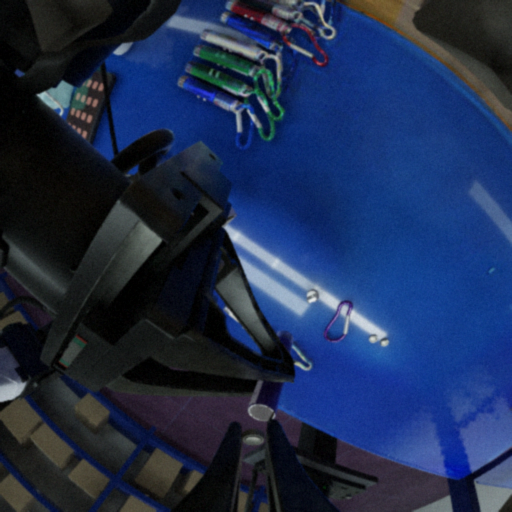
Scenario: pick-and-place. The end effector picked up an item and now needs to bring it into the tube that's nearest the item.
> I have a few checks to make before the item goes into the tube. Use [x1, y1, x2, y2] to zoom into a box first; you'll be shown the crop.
[210, 370, 310, 470]
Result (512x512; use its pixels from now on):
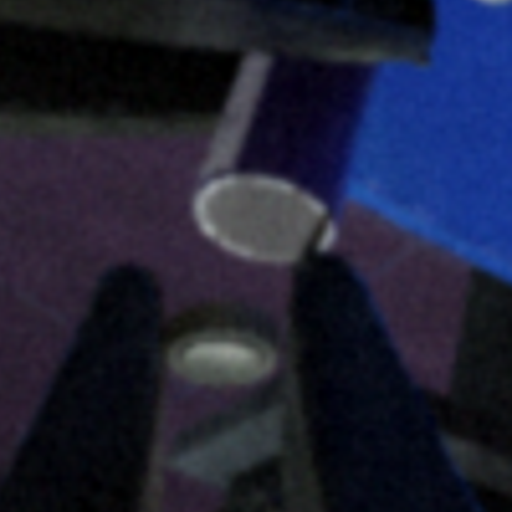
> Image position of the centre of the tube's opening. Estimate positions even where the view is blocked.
(263, 219)
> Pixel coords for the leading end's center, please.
(222, 329)
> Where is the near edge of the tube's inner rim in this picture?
(275, 184)
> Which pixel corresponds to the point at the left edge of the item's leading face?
(166, 322)
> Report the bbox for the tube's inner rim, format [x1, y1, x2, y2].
[203, 180, 324, 256]
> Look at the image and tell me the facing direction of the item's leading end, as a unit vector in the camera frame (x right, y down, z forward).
[0.01, -0.27, 0.96]
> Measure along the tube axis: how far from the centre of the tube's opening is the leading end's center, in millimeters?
13.2 mm
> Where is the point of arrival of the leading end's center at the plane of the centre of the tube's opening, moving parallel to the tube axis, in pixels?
(264, 209)
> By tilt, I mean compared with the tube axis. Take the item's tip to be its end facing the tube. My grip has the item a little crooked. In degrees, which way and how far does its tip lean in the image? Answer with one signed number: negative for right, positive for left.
14°
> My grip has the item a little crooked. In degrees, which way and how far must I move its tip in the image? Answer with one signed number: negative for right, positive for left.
-14°
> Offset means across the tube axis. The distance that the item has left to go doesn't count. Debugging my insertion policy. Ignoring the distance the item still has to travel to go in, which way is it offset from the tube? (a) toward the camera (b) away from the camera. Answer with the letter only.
a
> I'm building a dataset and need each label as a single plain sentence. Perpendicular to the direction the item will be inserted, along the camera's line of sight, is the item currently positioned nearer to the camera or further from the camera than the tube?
It is positioned nearer to the camera.
